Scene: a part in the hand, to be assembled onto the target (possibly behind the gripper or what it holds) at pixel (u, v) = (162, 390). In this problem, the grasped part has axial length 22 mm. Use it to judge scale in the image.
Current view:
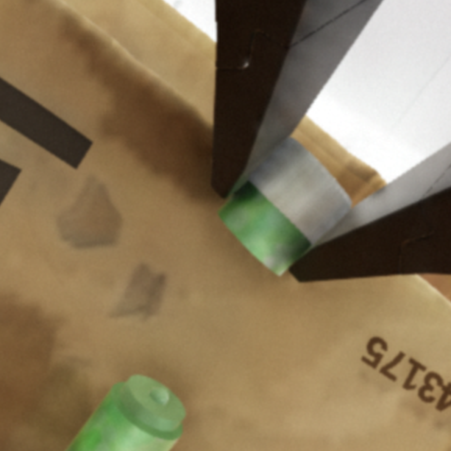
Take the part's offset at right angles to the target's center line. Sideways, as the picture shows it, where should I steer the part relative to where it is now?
Further right

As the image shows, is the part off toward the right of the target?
No

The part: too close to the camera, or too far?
Too far

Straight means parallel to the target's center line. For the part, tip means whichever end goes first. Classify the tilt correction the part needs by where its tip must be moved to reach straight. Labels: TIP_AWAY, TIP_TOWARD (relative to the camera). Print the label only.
TIP_AWAY

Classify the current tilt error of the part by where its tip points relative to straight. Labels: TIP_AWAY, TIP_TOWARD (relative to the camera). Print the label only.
TIP_TOWARD

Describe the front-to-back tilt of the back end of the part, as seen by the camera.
Leaning away from the camera

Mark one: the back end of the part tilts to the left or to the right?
right
